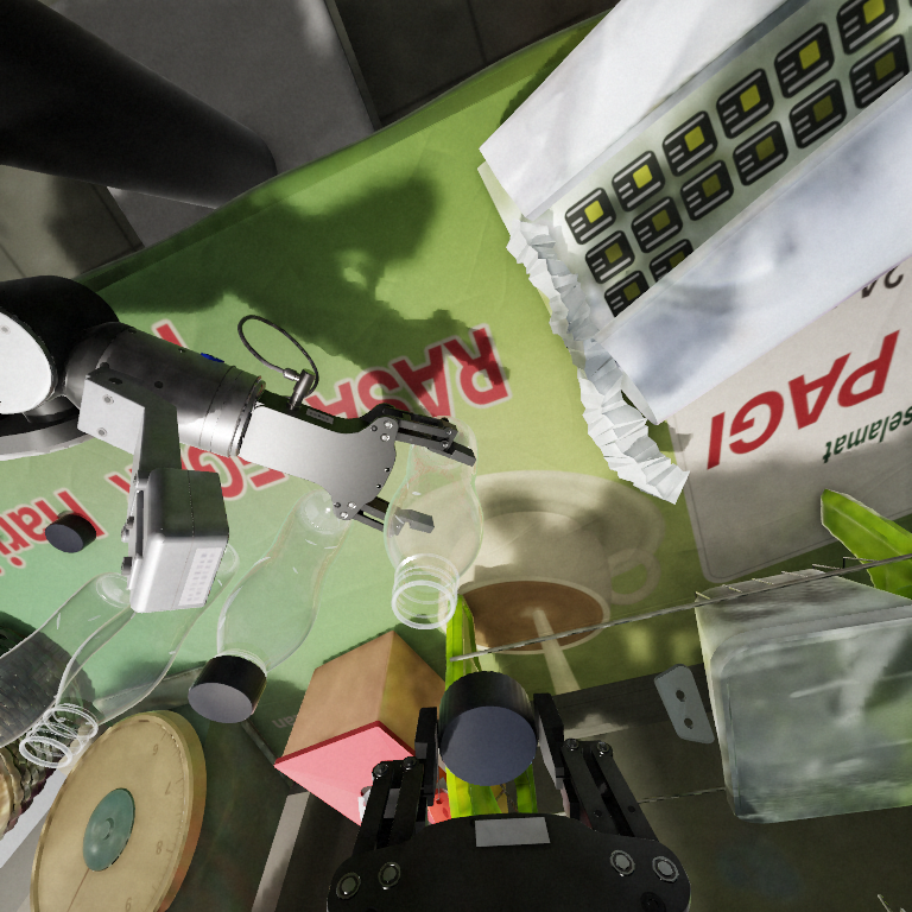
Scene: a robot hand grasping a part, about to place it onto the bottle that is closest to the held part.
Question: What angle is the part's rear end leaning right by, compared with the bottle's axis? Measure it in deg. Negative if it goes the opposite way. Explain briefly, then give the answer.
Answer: Leading end at [484, 710]
10 mm back along its center line: [486, 730]
If it were straight, that would be at [485, 734]
The difference has a component of 0.7 px right
At about 2.4 px/mm, that's 0.7 / 2.4 = 0.3 mm
Its rear end leans asin(0.3 / 10) = 2° that way, so its leading end points left
=> 2
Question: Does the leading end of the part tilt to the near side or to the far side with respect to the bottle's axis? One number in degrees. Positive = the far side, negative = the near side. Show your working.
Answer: If it were straight, the part would be seen about 57° from end-on
It's seen about 44° from end-on
Its rear end leans 57 - 44 = 13° to the near side, so its leading end points to the far side
=> 13
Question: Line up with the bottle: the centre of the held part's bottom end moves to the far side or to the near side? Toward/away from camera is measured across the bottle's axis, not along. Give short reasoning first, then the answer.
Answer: Leading end at [484, 710], bottle at [423, 607]
Gap along the axis ≈ 42.4 mm
Pushed straight on, it lands at [481, 631]
Its miss has a component of 22.0 px to the far side
Scale that way ≈ 1.39 px/mm
Offset = 22.0 / 1.39 = 15.8 mm
=> near side
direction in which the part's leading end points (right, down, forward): [-0.02, -0.20, 0.98]
